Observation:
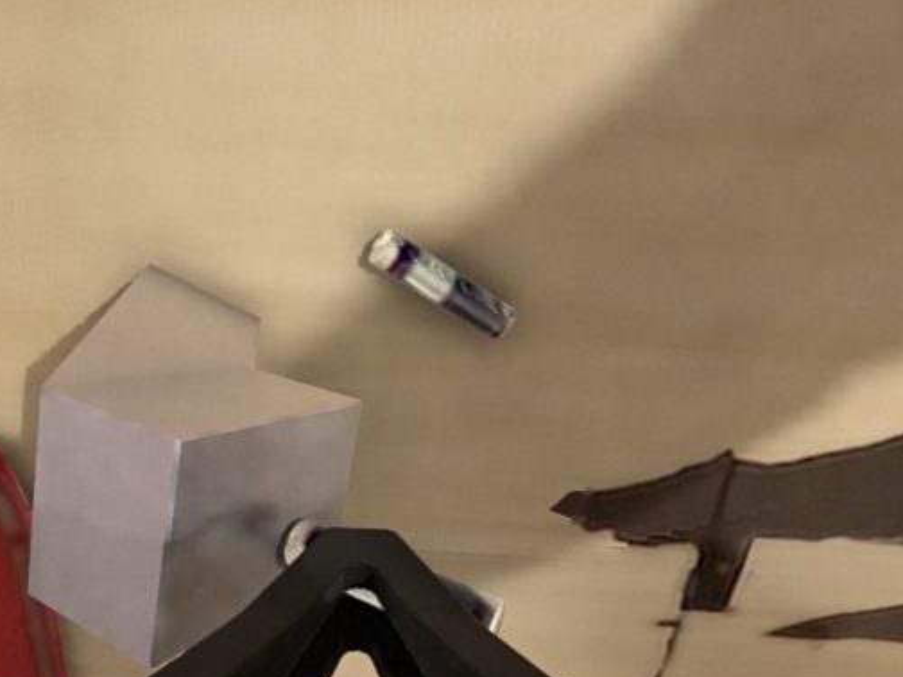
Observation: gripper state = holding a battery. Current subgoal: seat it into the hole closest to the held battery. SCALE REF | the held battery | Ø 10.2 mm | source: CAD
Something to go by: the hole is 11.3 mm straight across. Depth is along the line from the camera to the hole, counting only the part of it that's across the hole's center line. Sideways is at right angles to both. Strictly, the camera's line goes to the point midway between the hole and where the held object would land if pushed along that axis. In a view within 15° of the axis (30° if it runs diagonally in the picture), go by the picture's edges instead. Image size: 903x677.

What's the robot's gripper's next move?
Move the battery 0.0007 m down in the image. Then guide it straight in.
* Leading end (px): (294, 540)
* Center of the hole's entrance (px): (292, 543)
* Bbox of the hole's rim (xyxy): [275, 517, 308, 569]
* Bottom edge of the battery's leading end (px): (284, 563)
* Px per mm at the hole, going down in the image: 4.9
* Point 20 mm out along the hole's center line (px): (375, 579)
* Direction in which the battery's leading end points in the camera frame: [-0.83, -0.26, 0.49]
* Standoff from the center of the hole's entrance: 0.0003 m
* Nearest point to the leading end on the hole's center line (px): (293, 544)
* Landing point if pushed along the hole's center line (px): (293, 540)
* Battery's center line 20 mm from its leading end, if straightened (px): (377, 576)
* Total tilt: 0°
